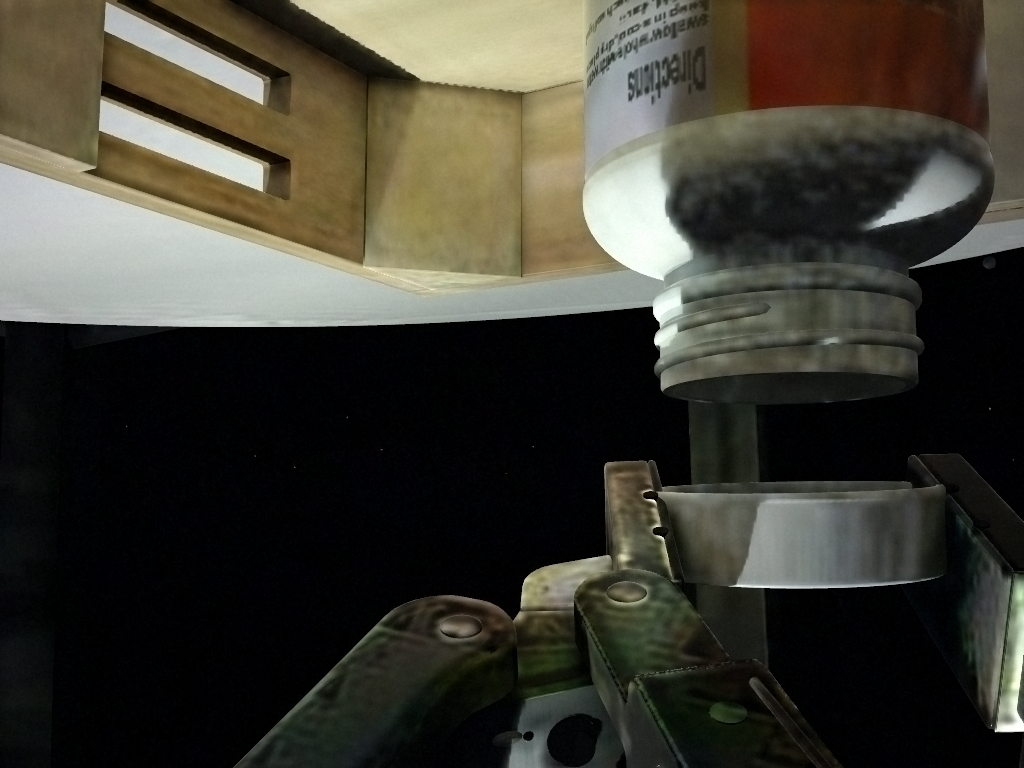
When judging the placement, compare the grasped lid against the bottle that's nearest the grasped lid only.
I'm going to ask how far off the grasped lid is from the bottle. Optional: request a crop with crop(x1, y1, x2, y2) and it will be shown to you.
crop(490, 200, 980, 690)
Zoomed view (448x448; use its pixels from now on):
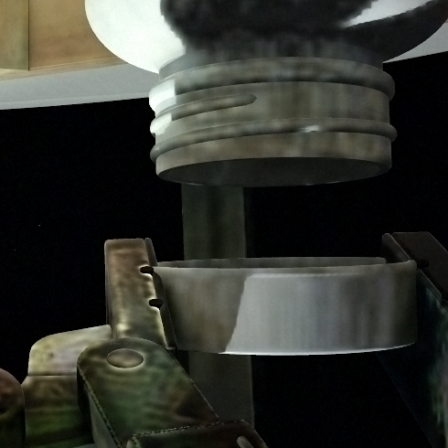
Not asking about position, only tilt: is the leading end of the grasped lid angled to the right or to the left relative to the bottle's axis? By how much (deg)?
Left, 0.4 deg
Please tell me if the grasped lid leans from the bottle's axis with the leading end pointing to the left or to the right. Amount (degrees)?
Left, 0.4 deg
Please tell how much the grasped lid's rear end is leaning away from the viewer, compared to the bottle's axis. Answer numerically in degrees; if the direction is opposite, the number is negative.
5.1
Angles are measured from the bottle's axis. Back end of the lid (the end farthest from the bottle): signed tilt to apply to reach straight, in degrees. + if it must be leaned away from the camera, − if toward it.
-5.1°
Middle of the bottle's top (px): [271, 173]
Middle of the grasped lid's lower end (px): [275, 262]
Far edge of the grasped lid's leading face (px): [274, 257]
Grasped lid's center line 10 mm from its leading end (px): [277, 329]
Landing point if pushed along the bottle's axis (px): [272, 173]
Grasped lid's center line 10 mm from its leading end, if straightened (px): [277, 329]
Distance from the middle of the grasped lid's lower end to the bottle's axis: 0 mm
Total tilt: 5.2 deg
